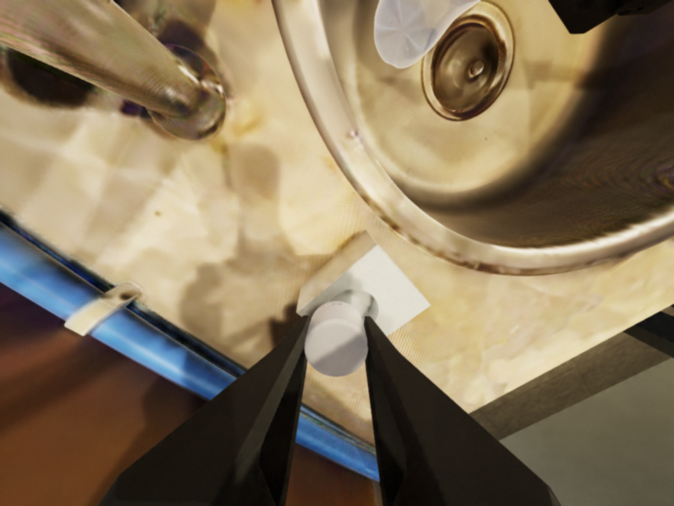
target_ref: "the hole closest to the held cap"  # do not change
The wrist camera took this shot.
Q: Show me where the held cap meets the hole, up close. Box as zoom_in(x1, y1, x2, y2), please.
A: zoom_in(250, 230, 420, 400)
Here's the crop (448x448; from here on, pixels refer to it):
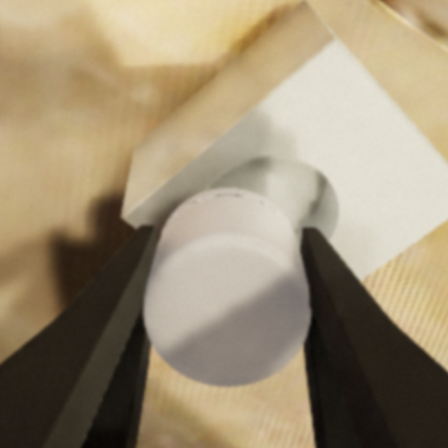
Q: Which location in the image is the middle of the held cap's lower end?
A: (228,252)
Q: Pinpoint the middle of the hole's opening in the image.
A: (267,218)
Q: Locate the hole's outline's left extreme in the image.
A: (195,229)
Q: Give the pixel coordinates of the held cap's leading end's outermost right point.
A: (296,243)
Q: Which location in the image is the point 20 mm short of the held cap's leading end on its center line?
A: (227,311)
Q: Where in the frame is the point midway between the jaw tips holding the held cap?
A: (228,248)
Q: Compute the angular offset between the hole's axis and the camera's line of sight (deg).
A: 39°
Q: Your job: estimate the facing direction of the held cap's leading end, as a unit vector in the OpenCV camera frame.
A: [0.01, -0.17, 0.99]
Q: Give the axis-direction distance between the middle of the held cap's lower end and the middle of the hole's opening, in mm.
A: 12 mm
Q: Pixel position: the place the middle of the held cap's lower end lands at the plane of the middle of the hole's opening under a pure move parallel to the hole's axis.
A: (225,217)
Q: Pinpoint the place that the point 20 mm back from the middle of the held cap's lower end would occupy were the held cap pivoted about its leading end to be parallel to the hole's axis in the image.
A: (235,329)
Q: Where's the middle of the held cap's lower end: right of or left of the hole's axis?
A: left
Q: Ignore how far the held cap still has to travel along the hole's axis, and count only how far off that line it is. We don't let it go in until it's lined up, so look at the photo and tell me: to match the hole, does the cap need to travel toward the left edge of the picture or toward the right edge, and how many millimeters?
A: Toward the right edge, 10 mm
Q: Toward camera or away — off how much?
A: 2 mm toward the camera.
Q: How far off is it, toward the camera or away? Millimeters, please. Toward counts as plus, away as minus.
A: +2 mm
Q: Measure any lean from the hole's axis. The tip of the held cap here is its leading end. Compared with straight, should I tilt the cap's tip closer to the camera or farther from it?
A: Closer to the camera.
